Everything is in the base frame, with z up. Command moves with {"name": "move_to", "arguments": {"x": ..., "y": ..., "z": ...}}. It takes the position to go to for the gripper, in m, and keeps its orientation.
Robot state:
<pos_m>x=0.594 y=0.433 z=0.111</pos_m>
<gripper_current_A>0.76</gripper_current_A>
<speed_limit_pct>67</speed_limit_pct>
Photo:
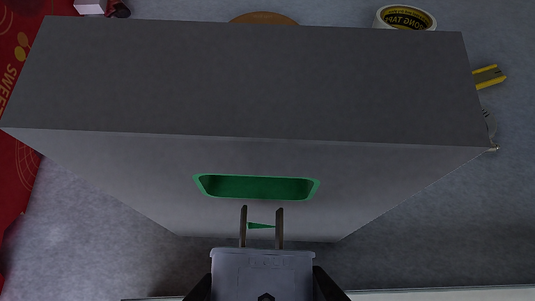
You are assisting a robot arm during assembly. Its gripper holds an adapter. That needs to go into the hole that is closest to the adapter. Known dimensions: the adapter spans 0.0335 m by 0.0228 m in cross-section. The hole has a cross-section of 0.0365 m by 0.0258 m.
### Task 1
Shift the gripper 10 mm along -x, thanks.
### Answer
{"name": "move_to", "arguments": {"x": 0.584, "y": 0.433, "z": 0.111}}
